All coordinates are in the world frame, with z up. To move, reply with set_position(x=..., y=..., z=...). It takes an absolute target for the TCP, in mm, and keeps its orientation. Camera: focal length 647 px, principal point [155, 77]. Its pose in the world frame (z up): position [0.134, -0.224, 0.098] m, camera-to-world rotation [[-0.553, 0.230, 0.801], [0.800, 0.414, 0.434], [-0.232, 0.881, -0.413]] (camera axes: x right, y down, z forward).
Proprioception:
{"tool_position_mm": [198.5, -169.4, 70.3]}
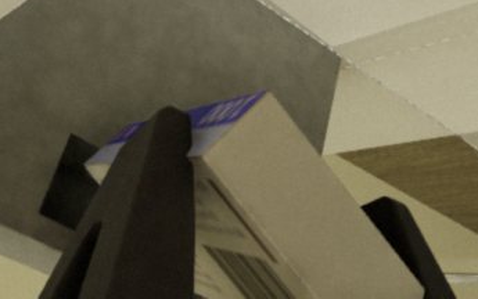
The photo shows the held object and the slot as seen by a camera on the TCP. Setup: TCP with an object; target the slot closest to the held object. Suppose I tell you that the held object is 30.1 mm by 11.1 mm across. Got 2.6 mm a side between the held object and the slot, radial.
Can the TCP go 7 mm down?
set_position(x=198.5, y=-169.4, z=63.3)
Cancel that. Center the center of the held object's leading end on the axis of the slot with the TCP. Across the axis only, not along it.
set_position(x=198.5, y=-169.6, z=70.4)
